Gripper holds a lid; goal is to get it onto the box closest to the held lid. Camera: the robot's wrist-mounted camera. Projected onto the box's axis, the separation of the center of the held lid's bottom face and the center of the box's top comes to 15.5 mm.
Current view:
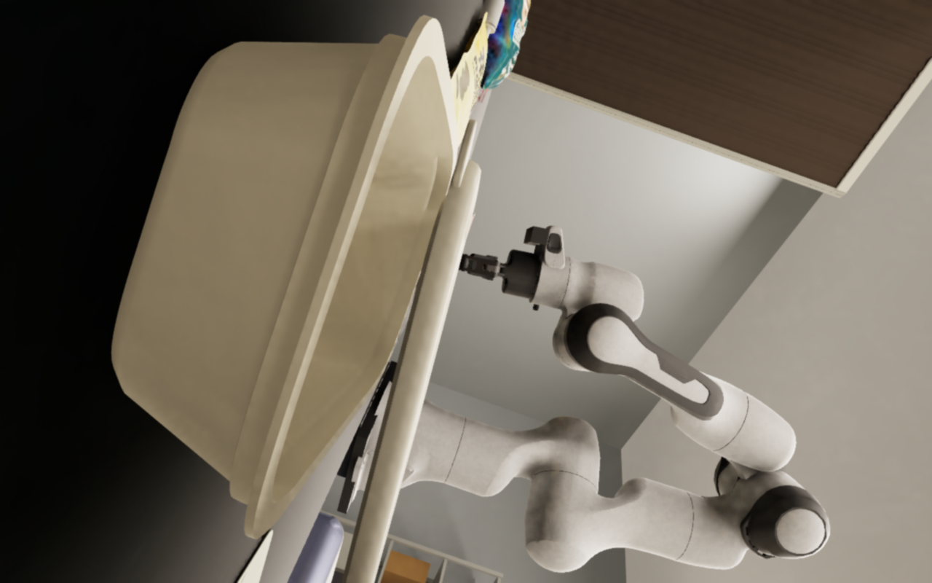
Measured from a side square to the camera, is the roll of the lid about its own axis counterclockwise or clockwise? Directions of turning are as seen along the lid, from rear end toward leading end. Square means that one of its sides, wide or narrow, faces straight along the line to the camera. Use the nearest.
counterclockwise
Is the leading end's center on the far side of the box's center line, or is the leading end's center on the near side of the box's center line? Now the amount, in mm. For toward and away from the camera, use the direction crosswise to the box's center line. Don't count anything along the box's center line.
Can't tell exactly from this view: somewhere between 3.0 mm to the far side and 14.0 mm to the far side. A closer look or another angle would help.
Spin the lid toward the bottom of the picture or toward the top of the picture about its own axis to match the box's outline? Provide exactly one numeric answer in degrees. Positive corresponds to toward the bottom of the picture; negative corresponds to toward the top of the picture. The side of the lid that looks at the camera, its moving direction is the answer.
-2
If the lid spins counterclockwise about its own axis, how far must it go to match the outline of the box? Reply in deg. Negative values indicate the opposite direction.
-2
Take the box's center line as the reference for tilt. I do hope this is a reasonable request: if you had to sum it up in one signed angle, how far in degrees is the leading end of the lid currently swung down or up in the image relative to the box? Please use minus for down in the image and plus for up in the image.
-5°
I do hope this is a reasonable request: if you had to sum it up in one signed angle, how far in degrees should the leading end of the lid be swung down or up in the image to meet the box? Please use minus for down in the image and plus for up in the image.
+5°
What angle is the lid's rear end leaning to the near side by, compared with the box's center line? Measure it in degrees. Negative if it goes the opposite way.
0
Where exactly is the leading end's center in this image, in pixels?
[418, 348]
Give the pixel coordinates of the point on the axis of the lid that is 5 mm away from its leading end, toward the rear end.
[431, 351]
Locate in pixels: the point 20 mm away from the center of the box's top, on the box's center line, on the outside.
[450, 292]
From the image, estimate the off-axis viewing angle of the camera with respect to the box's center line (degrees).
83 degrees
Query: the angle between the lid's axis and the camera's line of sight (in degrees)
88 degrees
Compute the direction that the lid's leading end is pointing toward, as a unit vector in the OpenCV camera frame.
[-0.97, -0.25, -0.02]
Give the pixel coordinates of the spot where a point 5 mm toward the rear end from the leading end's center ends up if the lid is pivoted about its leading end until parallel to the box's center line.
[431, 352]
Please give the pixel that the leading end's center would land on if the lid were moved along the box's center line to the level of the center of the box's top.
[378, 334]
